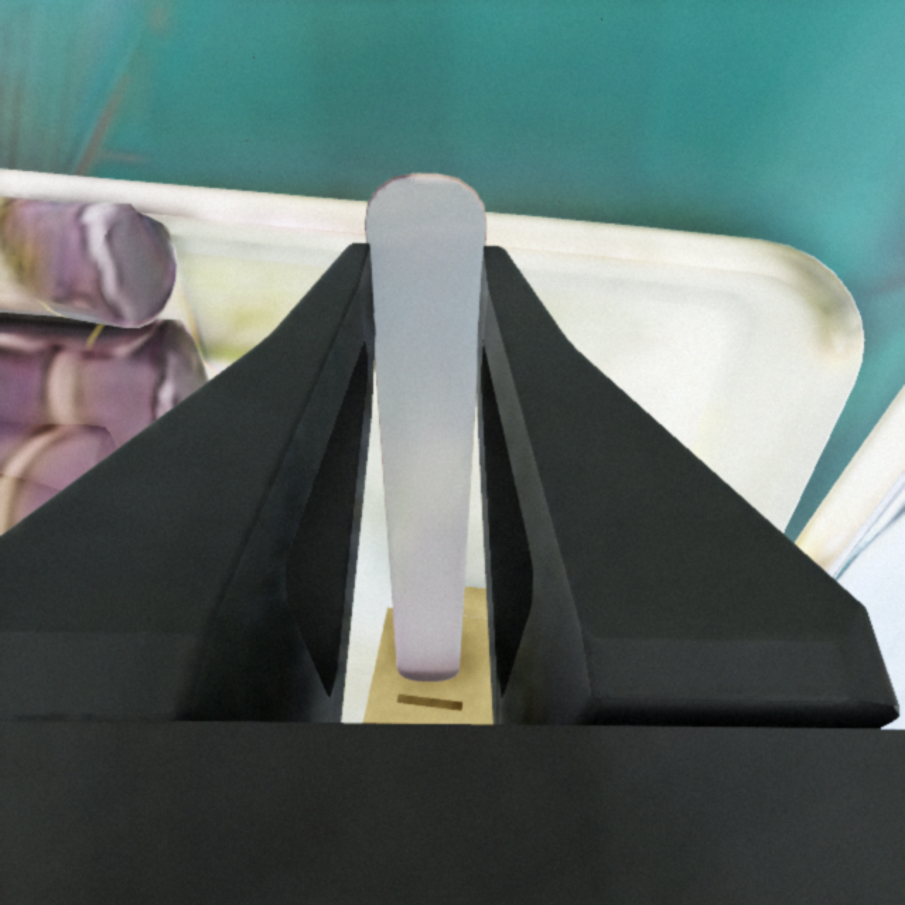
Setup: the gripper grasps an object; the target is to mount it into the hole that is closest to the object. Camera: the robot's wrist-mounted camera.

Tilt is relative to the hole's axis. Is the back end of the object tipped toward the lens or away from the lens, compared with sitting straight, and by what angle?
Away from the lens, 6°

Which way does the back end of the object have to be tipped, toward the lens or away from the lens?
Toward the lens

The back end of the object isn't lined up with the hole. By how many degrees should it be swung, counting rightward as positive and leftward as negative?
-7°

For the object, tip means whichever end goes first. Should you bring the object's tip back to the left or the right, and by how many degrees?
The right, 7°

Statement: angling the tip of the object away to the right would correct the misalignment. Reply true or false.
true

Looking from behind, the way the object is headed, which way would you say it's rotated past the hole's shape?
Counterclockwise.

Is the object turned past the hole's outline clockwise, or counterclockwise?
counterclockwise

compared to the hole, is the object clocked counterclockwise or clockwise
counterclockwise

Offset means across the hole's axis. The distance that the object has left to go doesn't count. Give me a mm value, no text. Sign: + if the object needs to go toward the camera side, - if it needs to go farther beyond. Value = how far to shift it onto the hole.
6

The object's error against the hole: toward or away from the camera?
Away
